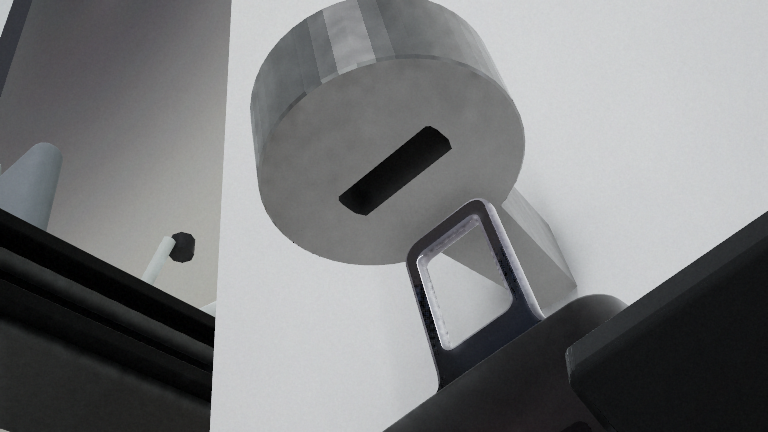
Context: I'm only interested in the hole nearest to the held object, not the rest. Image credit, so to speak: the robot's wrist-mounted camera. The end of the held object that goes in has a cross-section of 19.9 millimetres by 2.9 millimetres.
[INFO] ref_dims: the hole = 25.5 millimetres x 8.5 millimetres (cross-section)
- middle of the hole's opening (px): (394, 172)
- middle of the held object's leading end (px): (444, 224)
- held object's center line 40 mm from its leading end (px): (504, 388)
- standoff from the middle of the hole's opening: 0.018 m
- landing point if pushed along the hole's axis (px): (424, 164)
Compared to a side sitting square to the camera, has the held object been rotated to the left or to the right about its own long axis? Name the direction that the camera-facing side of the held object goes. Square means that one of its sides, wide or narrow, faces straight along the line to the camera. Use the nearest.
left
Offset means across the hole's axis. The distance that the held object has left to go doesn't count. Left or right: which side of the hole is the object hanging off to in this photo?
right
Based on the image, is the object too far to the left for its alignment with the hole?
No
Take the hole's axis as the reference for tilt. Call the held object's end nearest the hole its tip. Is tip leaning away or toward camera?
away
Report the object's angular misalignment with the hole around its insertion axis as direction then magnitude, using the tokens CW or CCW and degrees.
CW 1.6
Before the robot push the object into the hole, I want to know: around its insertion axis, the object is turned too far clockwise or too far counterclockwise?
Too far clockwise
